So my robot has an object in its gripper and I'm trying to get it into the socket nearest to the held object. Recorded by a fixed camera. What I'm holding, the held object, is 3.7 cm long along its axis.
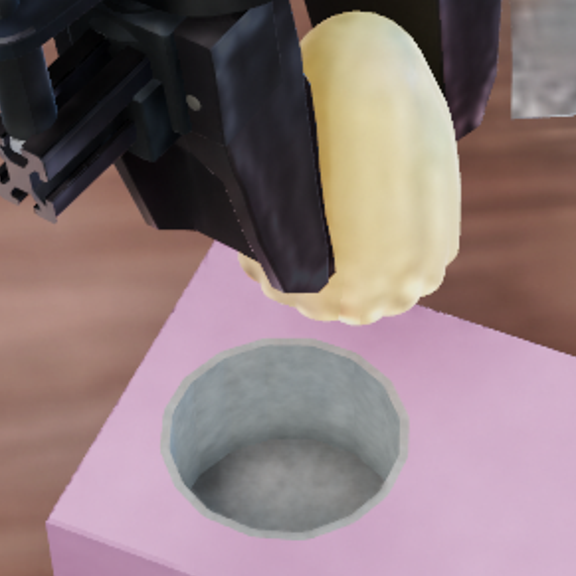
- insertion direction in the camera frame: [0.06, 0.55, 0.83]
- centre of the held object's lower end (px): (342, 232)
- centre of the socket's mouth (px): (284, 436)
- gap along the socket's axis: 28.5 mm
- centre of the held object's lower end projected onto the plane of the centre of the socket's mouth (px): (345, 364)

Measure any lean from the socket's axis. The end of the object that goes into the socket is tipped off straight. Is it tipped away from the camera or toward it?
away

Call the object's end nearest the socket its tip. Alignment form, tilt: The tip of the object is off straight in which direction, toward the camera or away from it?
The tip is off straight by 3° away from the camera.
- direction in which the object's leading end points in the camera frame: [-0.01, 0.50, 0.86]
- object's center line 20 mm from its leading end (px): (353, 135)

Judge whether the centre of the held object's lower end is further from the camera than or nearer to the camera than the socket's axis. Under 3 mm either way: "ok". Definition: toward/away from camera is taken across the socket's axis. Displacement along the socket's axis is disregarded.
further

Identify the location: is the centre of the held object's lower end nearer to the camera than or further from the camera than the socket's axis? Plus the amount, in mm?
further, 12.3 mm
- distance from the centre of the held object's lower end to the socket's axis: 15.1 mm
